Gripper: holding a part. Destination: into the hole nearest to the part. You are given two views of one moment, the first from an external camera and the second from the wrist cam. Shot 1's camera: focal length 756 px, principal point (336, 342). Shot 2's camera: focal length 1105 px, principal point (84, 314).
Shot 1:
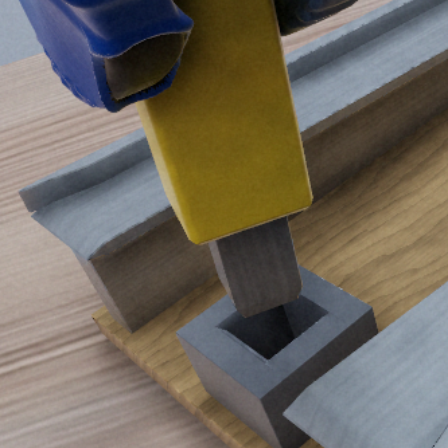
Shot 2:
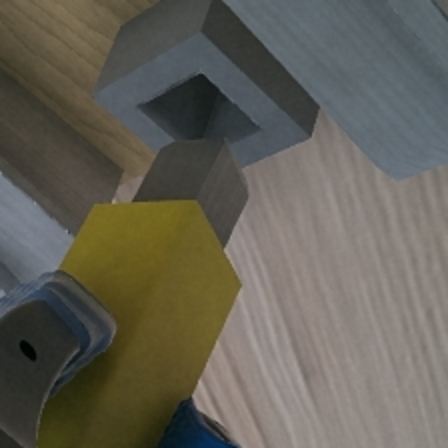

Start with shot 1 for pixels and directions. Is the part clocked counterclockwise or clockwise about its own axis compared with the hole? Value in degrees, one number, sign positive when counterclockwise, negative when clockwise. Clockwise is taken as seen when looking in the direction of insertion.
-19

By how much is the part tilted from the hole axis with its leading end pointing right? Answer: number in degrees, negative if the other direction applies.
-5

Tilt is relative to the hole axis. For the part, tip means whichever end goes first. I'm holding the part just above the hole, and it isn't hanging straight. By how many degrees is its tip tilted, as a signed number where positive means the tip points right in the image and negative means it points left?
-5°

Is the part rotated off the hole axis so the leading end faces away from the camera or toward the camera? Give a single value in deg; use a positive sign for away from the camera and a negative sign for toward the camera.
-5

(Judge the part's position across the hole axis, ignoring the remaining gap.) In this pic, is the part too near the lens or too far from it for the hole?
Too near

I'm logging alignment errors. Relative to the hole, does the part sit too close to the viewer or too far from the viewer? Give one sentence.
It sits too close to the viewer.

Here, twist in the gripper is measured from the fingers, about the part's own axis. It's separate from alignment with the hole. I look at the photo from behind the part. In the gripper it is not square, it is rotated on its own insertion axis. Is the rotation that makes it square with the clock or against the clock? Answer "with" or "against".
against

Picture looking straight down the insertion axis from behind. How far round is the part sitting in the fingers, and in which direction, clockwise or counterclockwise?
22° clockwise

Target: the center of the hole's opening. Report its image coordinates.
(271, 319)

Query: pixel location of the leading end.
(263, 295)

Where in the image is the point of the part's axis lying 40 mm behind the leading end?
(203, 72)

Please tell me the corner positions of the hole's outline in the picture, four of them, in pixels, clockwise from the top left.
(218, 326), (276, 282), (325, 312), (265, 360)

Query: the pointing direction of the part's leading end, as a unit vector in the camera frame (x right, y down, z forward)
[0.16, 0.76, 0.63]

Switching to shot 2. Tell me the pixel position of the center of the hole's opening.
(198, 117)

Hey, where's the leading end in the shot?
(211, 160)

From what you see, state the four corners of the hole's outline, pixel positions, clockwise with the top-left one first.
(139, 106), (199, 73), (259, 128), (197, 157)

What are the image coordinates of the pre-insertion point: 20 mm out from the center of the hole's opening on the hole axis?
(167, 206)

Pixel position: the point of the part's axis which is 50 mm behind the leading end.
(88, 401)

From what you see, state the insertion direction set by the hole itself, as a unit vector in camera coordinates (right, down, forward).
[0.31, -0.82, 0.49]

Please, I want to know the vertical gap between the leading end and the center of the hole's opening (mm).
10.5 mm

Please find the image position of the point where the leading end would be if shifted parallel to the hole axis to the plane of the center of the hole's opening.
(226, 114)

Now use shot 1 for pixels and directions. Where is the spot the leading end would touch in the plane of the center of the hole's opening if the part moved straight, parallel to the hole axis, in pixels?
(279, 336)

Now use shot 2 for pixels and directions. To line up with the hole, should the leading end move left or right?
left

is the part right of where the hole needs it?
yes

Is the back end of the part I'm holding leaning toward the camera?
Yes.

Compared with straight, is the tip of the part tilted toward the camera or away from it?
The tip is tilted 2° away from the camera.
